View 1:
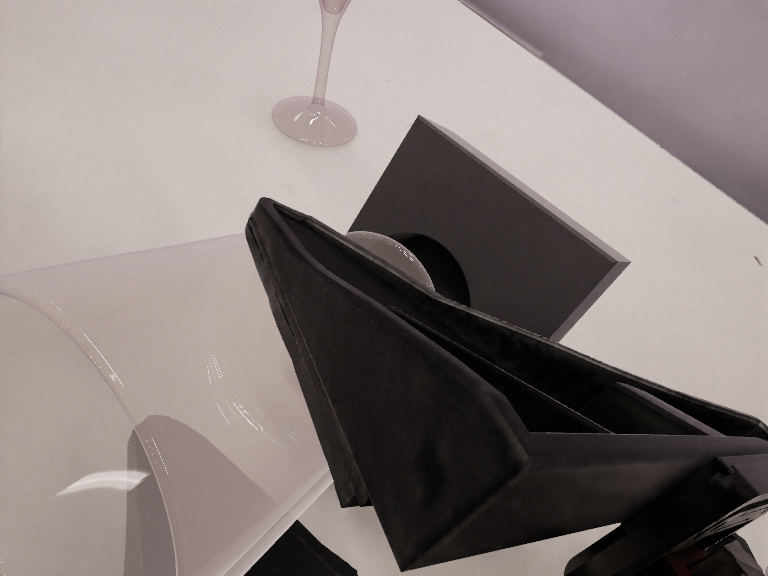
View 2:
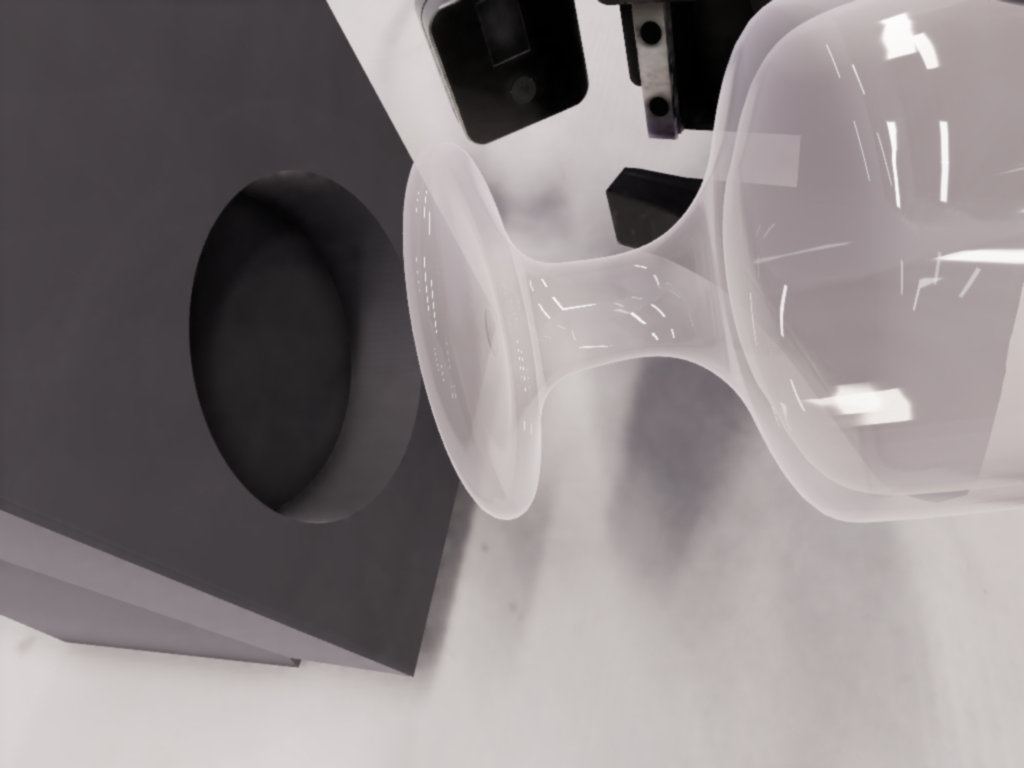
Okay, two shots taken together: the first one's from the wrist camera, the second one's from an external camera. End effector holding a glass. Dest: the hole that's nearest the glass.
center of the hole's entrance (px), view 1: (404, 303)
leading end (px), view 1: (368, 307)
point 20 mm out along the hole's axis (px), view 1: (376, 306)
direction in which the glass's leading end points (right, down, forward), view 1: [0.45, -0.22, 0.87]
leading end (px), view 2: (472, 335)
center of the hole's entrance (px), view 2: (335, 348)
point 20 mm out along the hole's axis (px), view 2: (440, 340)
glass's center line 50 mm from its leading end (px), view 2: (820, 270)
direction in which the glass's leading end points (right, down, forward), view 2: [-0.97, 0.16, 0.20]
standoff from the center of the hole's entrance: 0.026 m
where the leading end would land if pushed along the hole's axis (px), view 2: (334, 346)
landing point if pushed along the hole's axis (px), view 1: (405, 302)
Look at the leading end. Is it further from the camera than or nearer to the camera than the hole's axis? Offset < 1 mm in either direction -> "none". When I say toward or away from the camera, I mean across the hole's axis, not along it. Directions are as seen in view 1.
none
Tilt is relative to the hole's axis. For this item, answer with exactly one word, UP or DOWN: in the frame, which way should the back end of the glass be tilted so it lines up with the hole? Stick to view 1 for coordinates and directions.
UP
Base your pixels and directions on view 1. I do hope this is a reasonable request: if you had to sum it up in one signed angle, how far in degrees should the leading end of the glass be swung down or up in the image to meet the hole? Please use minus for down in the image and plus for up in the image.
-11.0°
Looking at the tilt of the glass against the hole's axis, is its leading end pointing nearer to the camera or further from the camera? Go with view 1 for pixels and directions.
further
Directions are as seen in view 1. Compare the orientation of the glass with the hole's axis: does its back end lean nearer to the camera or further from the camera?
nearer
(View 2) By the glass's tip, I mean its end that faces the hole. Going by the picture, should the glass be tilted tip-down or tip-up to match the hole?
tip-up
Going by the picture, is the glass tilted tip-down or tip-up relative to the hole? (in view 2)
tip-down
